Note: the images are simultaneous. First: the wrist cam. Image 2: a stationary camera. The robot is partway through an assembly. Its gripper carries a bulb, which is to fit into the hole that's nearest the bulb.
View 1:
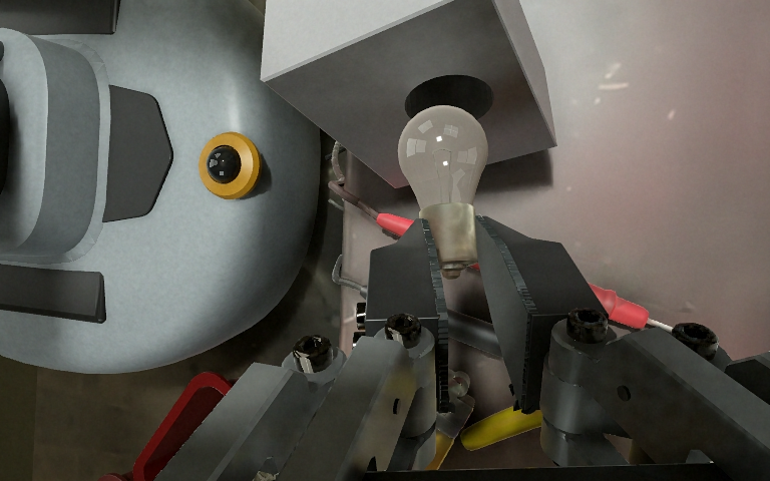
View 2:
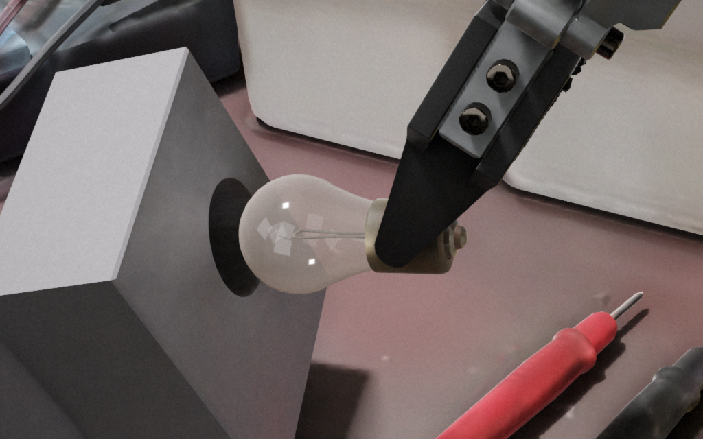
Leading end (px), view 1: [439, 109]
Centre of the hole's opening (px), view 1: [448, 103]
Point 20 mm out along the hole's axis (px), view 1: [453, 164]
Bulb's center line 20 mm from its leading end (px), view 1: [444, 176]
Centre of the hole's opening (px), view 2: [237, 237]
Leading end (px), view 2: [242, 233]
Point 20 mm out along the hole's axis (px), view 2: [322, 224]
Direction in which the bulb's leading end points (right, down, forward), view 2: [-0.95, -0.01, 0.31]
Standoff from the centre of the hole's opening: 3 mm
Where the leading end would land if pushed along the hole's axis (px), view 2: [229, 235]
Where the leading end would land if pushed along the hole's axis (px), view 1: [438, 100]

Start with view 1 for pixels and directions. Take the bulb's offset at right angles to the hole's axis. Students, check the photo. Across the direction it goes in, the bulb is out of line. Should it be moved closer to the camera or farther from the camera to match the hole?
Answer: Farther

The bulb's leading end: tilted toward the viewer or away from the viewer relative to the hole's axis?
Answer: Toward

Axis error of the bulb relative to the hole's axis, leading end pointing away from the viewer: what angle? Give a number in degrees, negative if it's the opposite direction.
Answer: -10

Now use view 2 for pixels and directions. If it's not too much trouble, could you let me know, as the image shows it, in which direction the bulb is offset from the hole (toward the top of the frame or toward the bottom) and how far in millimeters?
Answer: Toward the top of the frame, 1 mm

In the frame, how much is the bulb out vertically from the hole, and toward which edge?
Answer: 1 mm, toward the top edge
